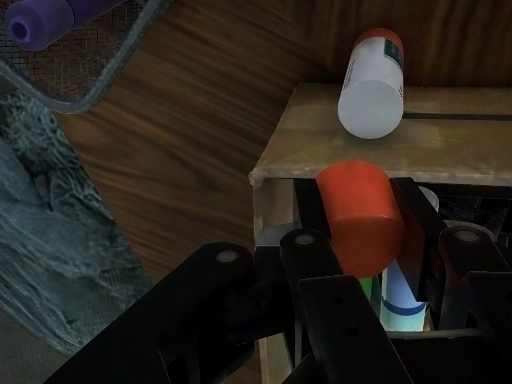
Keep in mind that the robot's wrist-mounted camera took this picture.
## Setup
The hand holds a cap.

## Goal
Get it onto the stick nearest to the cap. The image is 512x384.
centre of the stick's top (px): (369, 110)
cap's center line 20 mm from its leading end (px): (357, 237)

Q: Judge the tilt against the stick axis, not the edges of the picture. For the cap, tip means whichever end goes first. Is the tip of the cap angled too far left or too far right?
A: Too far left

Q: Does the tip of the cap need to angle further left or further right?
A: Further right
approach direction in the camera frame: [0.23, -0.51, 0.83]
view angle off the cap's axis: 39°
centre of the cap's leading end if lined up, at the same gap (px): (360, 179)
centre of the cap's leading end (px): (349, 195)
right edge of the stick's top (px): (403, 113)

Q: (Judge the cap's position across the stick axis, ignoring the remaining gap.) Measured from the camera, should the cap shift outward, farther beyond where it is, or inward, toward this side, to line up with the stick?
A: Inward

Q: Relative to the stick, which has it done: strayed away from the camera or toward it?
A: away
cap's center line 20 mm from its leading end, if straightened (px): (343, 230)
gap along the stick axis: 57.7 mm

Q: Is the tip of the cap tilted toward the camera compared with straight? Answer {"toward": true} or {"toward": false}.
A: {"toward": true}

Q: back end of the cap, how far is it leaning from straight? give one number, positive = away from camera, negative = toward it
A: +6°
